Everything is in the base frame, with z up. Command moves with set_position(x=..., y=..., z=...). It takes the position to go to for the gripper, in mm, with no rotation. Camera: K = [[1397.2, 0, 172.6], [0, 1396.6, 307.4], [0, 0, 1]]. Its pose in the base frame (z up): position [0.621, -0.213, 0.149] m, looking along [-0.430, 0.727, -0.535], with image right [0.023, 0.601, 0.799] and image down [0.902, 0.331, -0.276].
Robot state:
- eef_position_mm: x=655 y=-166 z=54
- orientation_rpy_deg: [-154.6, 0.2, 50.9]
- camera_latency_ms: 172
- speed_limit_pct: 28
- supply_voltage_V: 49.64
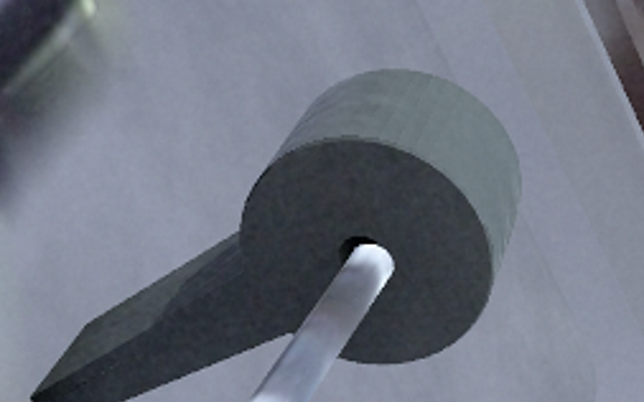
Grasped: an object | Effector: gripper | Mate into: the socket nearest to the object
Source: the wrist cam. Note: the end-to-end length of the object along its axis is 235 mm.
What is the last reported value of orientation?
[-154.6, 0.2, 50.9]
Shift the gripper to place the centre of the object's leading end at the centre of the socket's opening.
set_position(x=647, y=-153, z=45)
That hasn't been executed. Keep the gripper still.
set_position(x=655, y=-166, z=54)
